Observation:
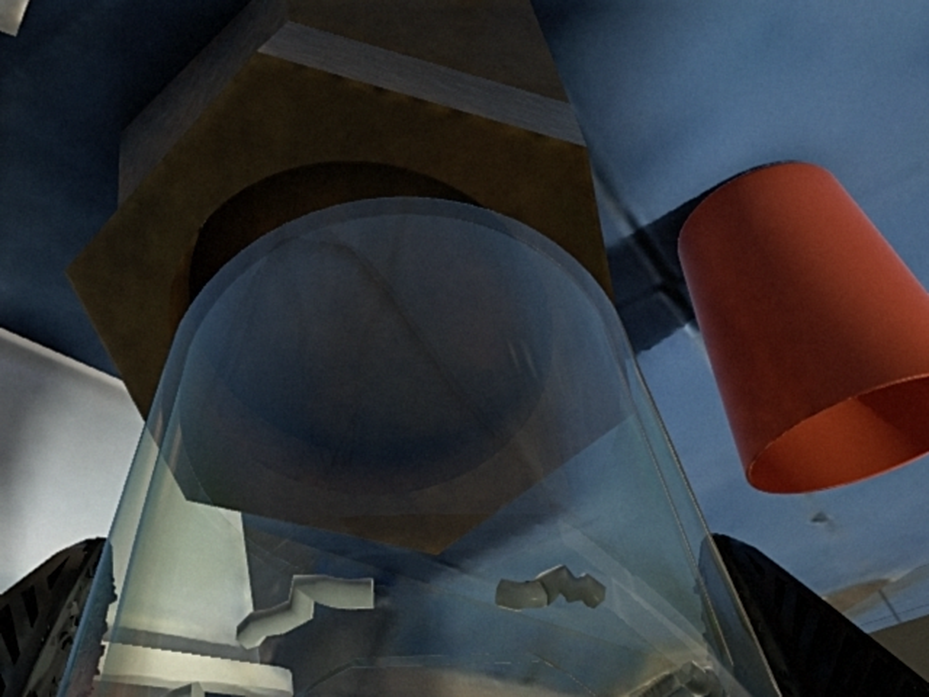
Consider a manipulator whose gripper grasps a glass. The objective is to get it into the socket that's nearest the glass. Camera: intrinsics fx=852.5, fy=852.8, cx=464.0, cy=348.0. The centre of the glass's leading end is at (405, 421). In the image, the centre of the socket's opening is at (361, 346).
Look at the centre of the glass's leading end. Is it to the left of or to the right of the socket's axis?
right
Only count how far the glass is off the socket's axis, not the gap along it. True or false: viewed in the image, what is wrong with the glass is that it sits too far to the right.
True
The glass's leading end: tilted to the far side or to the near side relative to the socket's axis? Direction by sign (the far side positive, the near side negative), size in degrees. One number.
3
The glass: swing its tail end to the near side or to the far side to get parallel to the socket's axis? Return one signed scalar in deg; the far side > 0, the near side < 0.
3
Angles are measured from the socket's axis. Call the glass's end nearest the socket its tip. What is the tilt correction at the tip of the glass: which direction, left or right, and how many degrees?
Right, 6°
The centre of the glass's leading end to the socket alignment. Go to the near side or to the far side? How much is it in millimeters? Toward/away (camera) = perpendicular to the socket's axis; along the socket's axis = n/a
far side, 12 mm
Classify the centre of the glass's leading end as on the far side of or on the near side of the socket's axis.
near side
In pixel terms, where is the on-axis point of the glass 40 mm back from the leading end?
(417, 610)
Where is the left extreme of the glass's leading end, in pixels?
(161, 394)
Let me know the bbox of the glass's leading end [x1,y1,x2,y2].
[162, 196, 634, 594]
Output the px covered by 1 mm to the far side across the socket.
4.2
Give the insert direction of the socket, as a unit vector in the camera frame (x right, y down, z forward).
[0.01, -0.51, 0.86]
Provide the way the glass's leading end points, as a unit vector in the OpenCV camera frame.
[-0.10, -0.48, 0.87]
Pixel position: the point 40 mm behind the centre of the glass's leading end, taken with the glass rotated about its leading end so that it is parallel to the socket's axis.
(382, 619)
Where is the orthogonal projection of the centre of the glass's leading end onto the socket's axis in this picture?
(334, 470)
